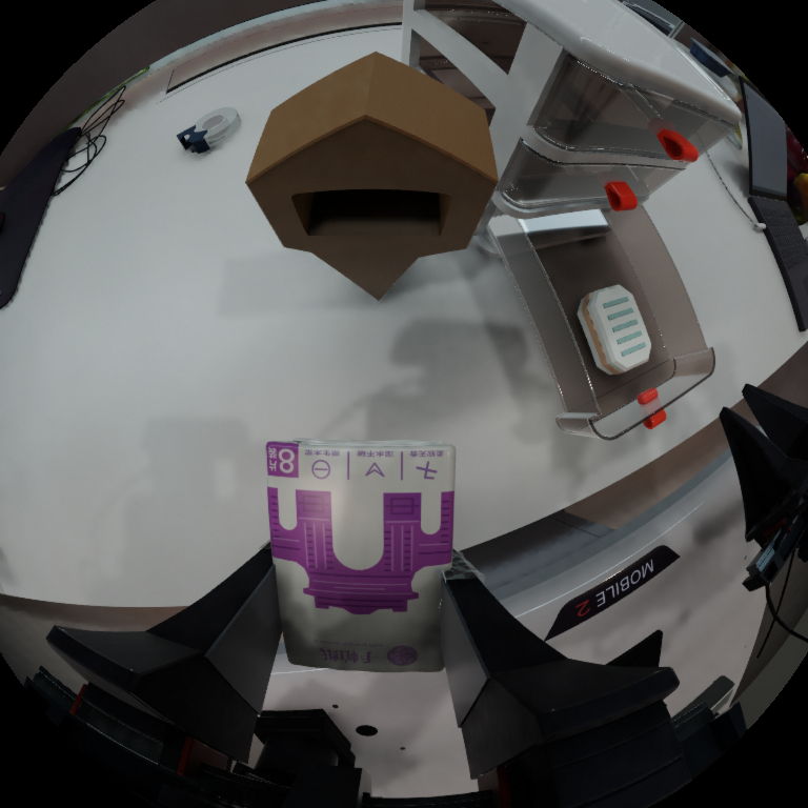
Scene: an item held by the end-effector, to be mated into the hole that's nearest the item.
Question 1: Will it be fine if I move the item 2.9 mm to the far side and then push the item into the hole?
Yes. It's already straight, so go ahead.
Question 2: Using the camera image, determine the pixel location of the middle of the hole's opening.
[371, 214]
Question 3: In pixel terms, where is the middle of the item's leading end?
[362, 440]
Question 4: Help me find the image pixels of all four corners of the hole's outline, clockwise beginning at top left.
[288, 193], [453, 193], [440, 237], [307, 236]
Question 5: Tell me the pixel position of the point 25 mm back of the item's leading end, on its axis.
[362, 521]
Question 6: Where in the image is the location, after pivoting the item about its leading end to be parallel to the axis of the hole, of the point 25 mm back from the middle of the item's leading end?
[361, 520]
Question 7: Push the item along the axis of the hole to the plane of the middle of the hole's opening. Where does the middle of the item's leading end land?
[371, 209]
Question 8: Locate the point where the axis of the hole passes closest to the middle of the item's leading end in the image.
[362, 439]
